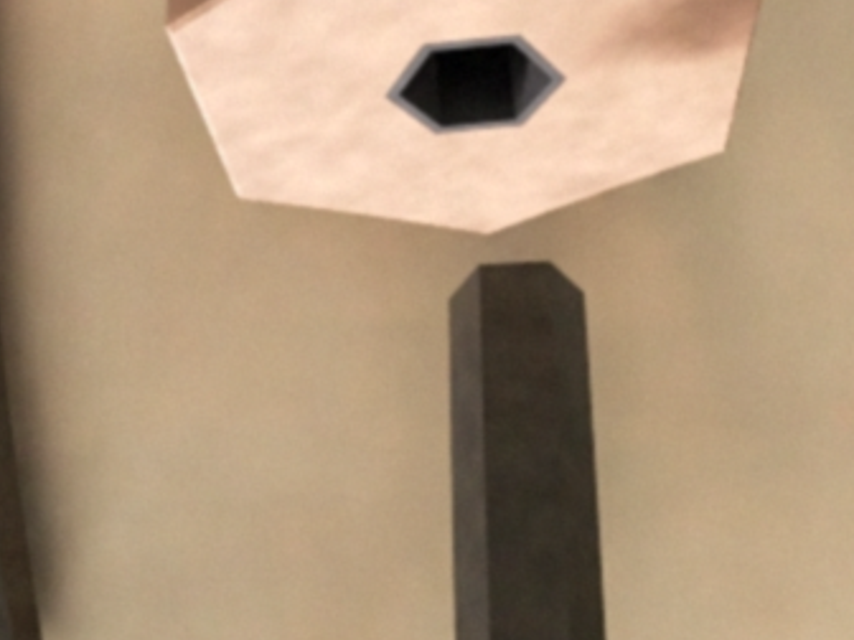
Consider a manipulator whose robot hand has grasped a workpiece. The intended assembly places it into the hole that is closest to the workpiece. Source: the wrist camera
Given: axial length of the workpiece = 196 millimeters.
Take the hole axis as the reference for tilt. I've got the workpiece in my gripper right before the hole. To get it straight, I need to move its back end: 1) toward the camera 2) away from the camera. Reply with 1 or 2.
2
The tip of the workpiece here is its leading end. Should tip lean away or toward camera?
toward
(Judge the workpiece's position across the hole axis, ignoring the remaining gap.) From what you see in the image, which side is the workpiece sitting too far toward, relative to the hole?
The right
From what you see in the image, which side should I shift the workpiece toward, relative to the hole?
The left
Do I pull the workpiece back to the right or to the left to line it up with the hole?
left
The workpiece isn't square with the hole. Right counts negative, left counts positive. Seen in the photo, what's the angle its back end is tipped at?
3°
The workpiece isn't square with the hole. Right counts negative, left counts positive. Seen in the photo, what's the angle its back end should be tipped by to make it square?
-3°
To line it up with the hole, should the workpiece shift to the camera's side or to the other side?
the camera's side
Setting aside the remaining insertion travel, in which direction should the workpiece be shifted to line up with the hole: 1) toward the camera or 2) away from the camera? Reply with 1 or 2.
1
